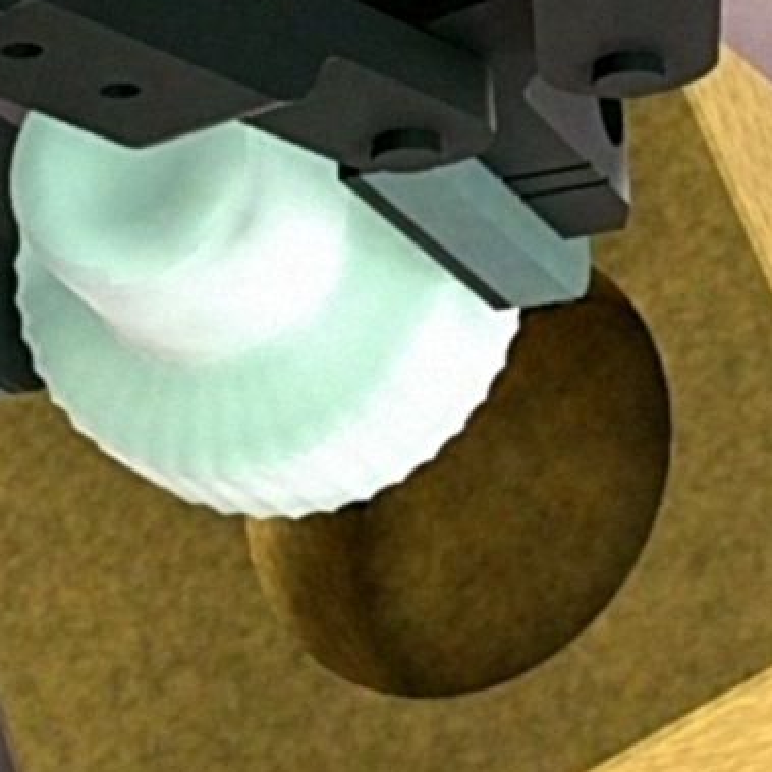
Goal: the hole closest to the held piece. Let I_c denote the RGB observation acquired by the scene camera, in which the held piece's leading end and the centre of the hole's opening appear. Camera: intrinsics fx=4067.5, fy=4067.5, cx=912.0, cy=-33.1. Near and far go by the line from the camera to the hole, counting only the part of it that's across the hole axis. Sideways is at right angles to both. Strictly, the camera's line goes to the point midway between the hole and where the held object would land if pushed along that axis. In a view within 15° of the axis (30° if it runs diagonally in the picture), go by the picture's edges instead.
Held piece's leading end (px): [304, 283]
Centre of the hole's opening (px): [454, 461]
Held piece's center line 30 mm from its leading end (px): [144, 171]
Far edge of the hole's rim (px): [284, 361]
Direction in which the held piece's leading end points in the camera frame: [0.27, 0.35, 0.90]
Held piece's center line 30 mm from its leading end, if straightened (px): [106, 164]
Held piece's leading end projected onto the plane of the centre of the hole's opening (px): [454, 373]
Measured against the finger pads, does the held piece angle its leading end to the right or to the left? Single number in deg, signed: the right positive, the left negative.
1
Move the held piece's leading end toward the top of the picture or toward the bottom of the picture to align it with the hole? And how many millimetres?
Down, 6 mm
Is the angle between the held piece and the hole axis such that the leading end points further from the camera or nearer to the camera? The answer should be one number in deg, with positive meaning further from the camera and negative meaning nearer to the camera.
6
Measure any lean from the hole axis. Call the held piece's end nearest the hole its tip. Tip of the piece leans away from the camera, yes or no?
Yes
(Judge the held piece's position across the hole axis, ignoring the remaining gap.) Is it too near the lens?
No
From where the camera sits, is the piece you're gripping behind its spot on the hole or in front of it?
Behind
